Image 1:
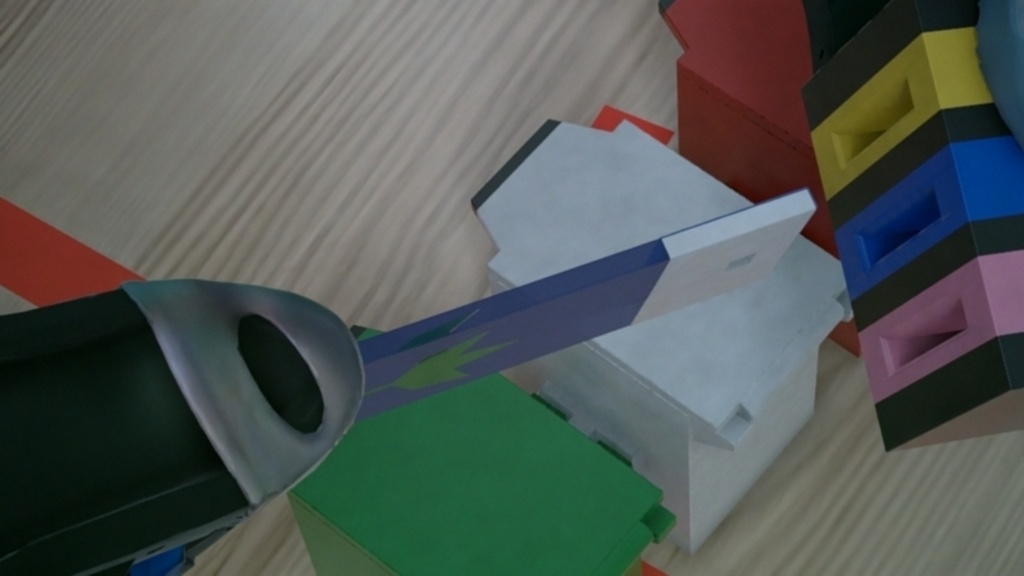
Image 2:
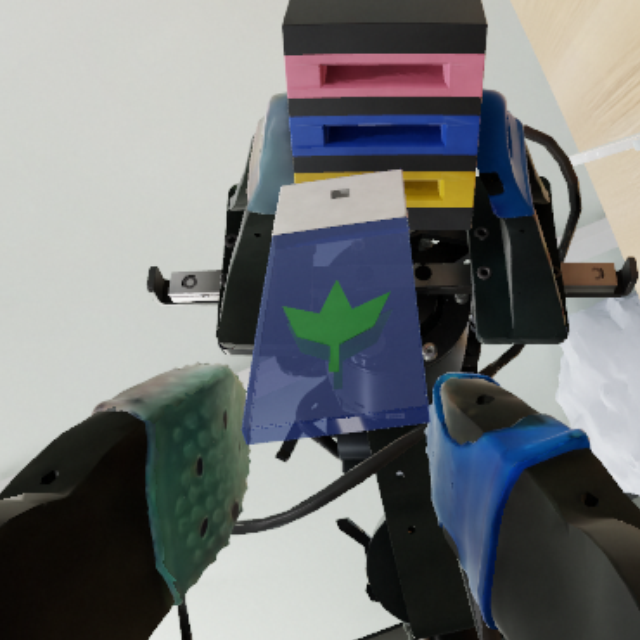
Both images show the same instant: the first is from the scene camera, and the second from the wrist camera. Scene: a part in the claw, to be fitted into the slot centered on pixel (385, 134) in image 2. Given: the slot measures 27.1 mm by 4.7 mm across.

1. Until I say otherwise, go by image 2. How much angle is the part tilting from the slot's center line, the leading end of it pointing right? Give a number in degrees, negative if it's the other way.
-1.4
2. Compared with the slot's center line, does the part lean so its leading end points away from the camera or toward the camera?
away
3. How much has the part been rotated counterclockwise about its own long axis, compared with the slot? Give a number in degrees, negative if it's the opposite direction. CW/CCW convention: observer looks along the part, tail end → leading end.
7.1
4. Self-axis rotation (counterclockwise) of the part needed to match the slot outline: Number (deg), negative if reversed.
-7.1
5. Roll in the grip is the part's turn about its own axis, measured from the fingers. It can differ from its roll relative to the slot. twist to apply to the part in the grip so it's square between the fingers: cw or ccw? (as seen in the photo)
cw
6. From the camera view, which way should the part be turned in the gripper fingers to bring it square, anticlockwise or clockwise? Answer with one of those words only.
clockwise
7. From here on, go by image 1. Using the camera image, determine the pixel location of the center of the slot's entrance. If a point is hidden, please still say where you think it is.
(897, 227)
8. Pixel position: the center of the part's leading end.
(787, 233)
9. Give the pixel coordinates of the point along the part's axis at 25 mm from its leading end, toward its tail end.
(624, 290)
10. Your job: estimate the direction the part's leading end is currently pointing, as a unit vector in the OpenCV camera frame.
[0.91, -0.31, 0.28]
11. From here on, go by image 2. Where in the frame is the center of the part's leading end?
(342, 183)
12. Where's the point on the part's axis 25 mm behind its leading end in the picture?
(339, 241)
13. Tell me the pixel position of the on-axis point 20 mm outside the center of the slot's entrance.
(384, 184)
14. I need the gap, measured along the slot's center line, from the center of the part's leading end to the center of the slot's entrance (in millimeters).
21 mm
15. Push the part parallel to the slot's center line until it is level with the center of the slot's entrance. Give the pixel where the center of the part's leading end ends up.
(346, 132)
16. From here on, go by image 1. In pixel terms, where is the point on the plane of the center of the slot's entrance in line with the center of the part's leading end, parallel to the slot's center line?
(923, 214)
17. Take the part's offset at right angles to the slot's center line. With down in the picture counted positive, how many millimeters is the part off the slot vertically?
-1 mm
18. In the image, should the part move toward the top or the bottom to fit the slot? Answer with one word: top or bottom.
bottom
